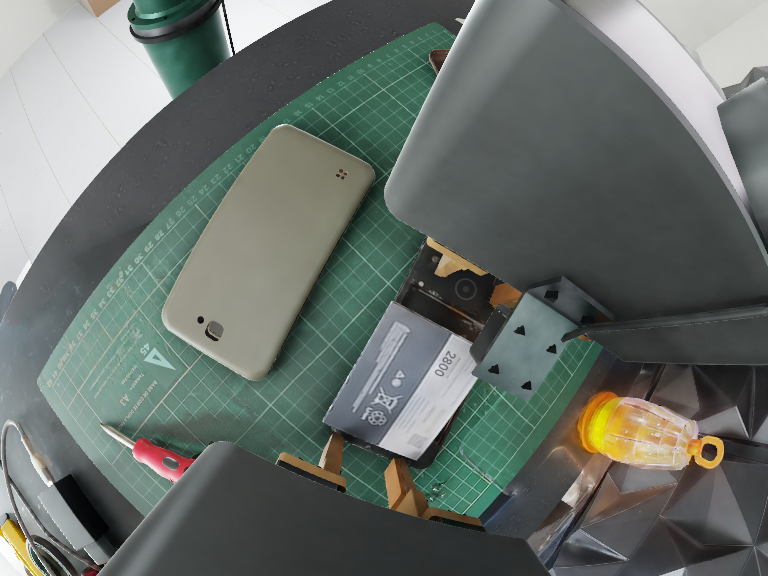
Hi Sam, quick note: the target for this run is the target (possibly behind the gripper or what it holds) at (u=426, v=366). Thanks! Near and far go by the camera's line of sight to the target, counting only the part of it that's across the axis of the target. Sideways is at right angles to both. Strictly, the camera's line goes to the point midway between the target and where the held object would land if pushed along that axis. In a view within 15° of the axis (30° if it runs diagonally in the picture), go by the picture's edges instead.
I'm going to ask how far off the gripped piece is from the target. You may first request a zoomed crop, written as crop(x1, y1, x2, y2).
crop(210, 190, 530, 510)
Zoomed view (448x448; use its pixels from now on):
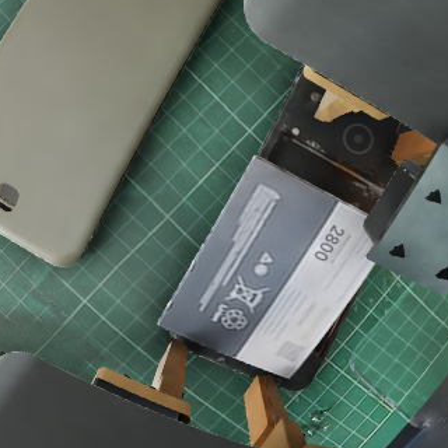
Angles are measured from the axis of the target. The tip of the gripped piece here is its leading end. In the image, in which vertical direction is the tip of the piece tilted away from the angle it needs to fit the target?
Up
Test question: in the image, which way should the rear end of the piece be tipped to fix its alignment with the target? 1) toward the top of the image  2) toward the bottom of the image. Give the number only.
1
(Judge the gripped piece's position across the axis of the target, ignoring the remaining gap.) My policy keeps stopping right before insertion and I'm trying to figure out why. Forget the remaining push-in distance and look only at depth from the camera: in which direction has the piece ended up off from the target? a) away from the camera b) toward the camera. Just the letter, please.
b
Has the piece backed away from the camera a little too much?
No
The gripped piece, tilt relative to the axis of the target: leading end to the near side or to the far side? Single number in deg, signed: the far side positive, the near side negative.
1
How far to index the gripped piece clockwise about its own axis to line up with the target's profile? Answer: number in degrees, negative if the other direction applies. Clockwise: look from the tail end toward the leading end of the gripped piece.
0
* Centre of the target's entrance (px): (303, 247)
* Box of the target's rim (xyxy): [192, 126, 400, 357]
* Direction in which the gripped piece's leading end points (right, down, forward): [0.00, -0.18, 0.98]
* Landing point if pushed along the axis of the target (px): (262, 270)
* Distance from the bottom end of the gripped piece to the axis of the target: 20 mm
